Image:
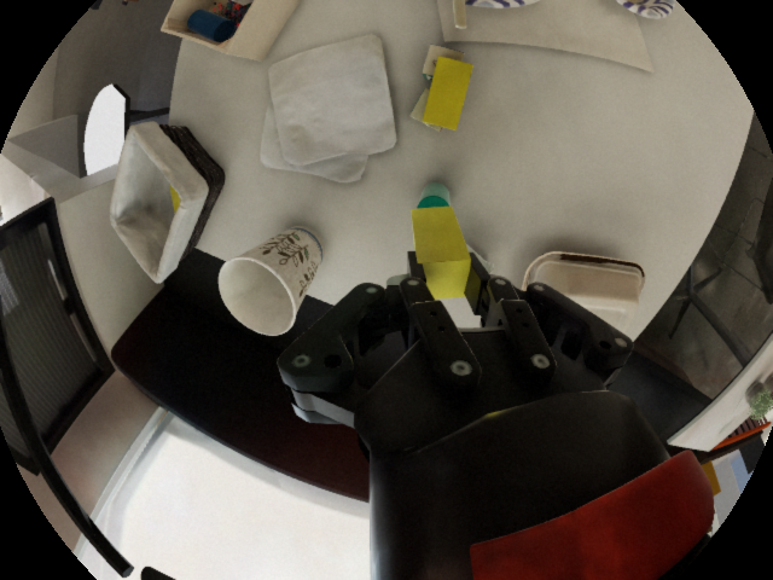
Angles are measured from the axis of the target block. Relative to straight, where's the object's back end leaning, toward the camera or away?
It's leaning away from the camera.

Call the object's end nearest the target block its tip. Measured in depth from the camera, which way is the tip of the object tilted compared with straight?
Toward the camera

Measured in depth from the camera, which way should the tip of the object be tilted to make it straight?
Away from the camera

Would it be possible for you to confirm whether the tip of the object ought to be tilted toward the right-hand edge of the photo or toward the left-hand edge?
It ought to be tilted toward the right-hand edge.

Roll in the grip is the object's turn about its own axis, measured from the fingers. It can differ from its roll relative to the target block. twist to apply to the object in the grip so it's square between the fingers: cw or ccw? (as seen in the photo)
cw

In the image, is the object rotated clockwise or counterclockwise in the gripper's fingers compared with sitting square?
counterclockwise

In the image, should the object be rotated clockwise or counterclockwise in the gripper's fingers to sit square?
clockwise
